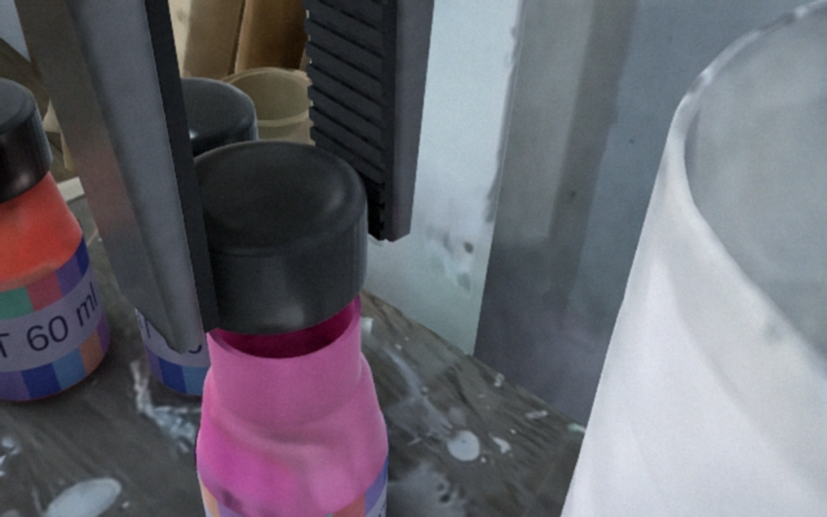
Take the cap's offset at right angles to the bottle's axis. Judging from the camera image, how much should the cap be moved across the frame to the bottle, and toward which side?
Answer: 1.7 mm toward the right
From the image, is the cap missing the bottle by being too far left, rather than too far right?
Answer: Yes
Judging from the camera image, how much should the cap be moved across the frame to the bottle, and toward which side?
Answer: 1.7 mm toward the right
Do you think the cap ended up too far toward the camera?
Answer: No
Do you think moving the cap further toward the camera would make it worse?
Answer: No
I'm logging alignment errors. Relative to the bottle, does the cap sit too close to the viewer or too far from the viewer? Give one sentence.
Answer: It sits too far from the viewer.
